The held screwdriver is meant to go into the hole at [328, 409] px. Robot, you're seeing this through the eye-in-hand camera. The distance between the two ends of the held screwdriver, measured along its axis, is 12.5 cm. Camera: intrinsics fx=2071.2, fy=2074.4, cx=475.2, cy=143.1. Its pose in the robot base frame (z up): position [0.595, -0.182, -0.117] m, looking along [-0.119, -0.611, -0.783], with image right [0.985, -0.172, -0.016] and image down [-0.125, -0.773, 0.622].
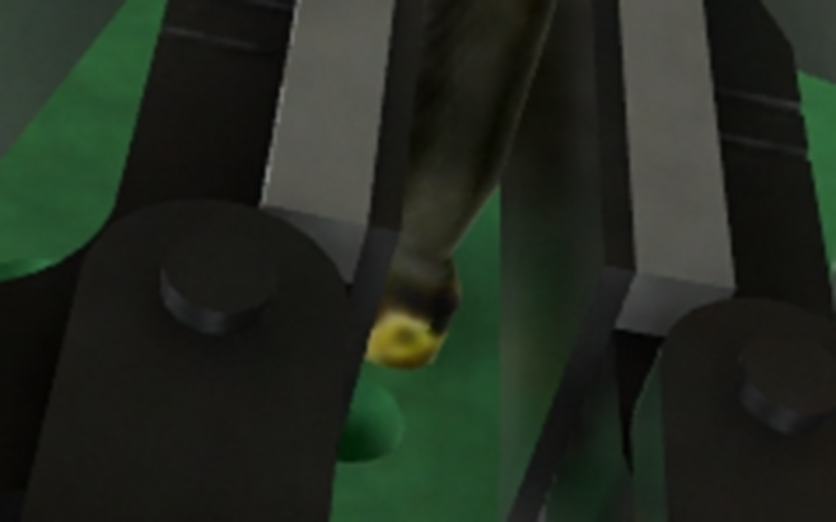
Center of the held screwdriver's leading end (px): [379, 337]
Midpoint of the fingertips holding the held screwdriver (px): [469, 41]
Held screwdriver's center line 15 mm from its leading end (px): [422, 186]
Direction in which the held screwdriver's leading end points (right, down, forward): [-0.22, 0.74, 0.64]
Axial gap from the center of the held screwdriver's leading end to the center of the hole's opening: 0.5 mm
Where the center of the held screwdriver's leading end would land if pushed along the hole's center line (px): [378, 342]
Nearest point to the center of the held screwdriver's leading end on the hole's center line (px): [329, 405]
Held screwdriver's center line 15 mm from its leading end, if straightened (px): [422, 180]
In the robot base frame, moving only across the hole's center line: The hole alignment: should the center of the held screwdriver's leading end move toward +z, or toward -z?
+z
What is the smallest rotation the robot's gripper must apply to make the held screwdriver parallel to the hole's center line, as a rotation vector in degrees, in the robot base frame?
[-2, 1, 0]
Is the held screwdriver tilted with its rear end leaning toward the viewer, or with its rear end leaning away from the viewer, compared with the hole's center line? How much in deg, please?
2° toward
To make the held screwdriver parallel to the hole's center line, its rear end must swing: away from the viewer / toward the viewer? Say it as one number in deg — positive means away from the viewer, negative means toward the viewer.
2
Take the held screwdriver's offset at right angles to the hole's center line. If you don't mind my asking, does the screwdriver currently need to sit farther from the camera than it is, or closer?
closer
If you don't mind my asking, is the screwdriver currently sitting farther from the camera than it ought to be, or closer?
farther
